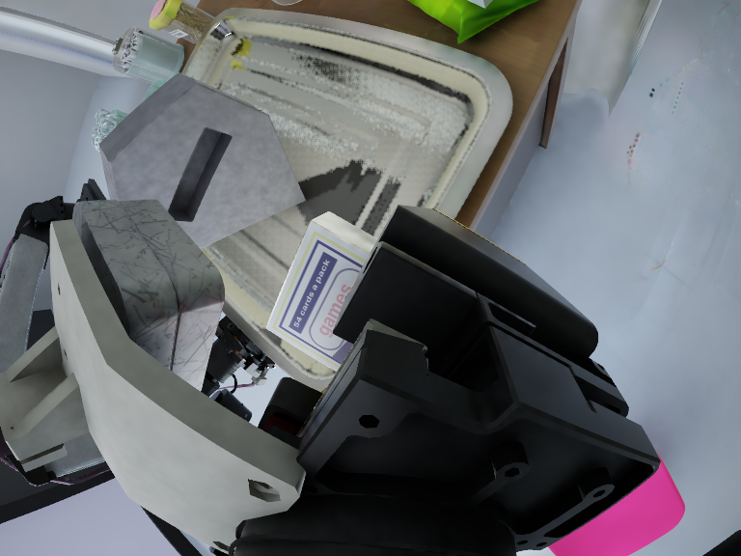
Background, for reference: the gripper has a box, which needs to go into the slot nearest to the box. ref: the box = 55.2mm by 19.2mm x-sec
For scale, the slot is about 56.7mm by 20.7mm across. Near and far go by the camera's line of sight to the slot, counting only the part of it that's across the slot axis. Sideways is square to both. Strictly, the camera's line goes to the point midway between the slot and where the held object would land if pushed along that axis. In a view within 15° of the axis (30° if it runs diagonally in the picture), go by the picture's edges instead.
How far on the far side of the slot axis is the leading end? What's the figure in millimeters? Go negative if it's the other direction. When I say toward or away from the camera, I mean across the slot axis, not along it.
0
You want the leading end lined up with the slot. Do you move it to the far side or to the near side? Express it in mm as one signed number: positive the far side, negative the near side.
0
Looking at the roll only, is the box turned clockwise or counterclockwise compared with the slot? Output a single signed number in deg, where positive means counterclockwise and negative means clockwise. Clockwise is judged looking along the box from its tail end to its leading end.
8
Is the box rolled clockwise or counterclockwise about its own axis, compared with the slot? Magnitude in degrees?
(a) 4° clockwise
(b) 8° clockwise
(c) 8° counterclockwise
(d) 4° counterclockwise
c
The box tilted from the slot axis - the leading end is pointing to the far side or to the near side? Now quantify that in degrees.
near side, 14°
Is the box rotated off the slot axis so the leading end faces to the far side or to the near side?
near side
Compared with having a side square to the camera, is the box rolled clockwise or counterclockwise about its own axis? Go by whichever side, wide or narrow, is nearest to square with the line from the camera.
counterclockwise
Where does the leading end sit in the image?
[294, 271]
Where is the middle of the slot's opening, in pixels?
[197, 177]
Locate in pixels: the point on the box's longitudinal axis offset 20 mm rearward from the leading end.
[334, 295]
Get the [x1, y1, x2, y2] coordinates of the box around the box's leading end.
[263, 209, 328, 329]
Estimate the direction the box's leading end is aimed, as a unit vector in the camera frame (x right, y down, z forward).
[-0.86, -0.50, 0.02]
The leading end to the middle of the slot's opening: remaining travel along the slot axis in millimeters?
86 mm
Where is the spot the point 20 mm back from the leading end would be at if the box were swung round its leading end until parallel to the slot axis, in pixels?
[327, 301]
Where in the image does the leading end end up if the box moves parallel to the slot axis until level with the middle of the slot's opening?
[196, 177]
